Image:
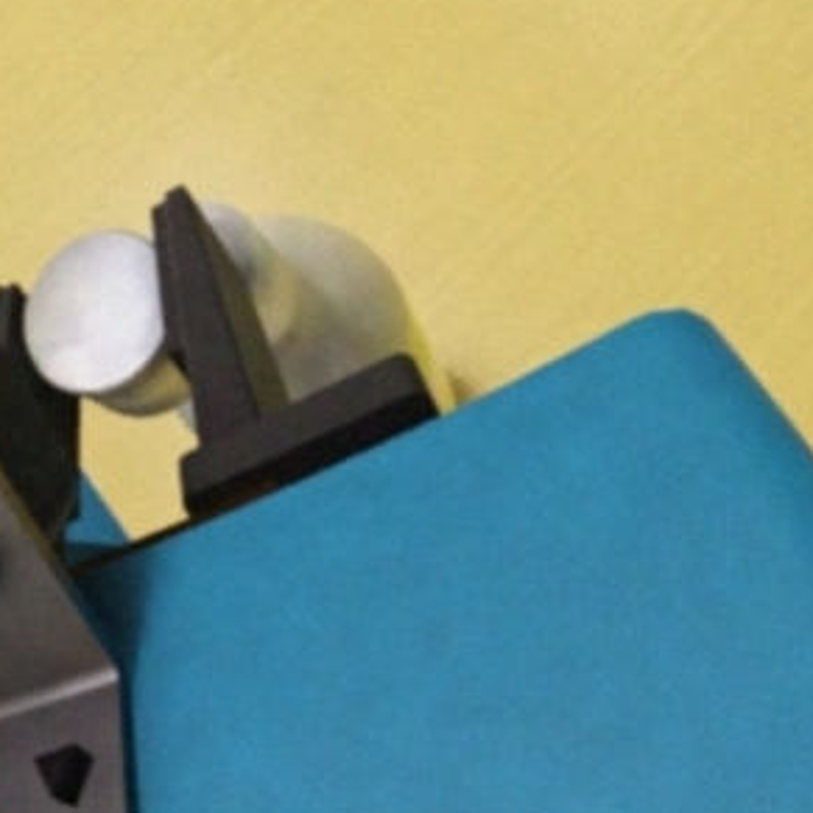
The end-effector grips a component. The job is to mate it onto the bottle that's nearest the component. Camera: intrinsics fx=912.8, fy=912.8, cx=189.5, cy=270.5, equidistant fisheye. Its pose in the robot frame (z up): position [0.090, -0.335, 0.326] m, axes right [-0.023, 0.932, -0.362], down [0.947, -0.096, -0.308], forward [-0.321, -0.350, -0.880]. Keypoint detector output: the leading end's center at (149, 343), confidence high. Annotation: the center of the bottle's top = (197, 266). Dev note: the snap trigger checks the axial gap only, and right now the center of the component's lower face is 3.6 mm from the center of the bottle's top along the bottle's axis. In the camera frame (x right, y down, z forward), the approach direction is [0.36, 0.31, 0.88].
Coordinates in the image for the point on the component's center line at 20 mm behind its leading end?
(100, 312)

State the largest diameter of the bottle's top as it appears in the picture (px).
141 px

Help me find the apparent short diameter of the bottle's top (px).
124 px

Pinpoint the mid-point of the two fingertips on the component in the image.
(113, 288)

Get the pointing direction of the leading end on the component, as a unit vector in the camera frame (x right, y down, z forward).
[0.37, 0.33, 0.87]

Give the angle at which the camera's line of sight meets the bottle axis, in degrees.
28.2 degrees

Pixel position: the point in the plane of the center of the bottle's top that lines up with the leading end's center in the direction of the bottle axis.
(157, 348)

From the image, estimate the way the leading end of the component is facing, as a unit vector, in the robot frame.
[0.03, 0.01, -1.00]

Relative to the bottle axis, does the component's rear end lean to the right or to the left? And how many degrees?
Left, 0.6 degrees

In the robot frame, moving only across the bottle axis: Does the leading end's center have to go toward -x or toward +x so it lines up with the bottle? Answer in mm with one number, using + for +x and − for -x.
-15.5

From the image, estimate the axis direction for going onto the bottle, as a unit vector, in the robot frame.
[0.00, 0.00, -1.00]

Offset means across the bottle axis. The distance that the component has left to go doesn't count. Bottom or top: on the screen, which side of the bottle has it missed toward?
bottom

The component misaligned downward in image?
Yes

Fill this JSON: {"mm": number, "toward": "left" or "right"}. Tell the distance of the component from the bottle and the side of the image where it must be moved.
{"mm": 8.1, "toward": "right"}
